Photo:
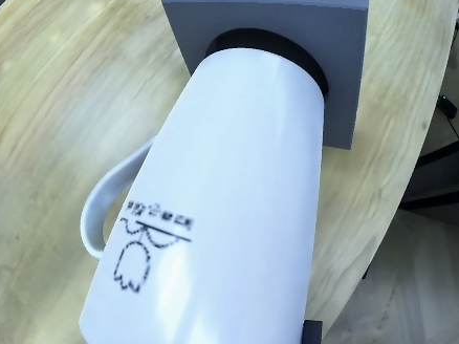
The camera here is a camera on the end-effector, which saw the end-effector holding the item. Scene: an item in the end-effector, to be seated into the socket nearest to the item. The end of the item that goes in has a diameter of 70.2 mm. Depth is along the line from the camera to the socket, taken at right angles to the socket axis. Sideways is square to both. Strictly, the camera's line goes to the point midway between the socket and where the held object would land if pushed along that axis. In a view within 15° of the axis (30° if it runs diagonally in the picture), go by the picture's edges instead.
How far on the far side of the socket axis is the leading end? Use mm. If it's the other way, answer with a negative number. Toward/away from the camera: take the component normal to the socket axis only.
0
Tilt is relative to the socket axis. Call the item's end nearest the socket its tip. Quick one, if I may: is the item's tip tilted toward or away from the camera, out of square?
Toward
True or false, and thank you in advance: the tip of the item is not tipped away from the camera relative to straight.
True
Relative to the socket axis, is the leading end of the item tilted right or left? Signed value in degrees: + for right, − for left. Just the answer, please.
-7.3
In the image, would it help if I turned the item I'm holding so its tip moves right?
Yes
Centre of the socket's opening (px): (263, 83)
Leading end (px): (258, 92)
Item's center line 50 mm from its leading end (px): (231, 183)
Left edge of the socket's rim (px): (204, 55)
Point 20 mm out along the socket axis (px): (249, 111)
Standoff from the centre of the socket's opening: 7 mm
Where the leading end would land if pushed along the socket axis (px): (263, 83)
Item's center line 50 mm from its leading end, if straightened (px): (219, 175)
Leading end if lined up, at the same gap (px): (258, 93)
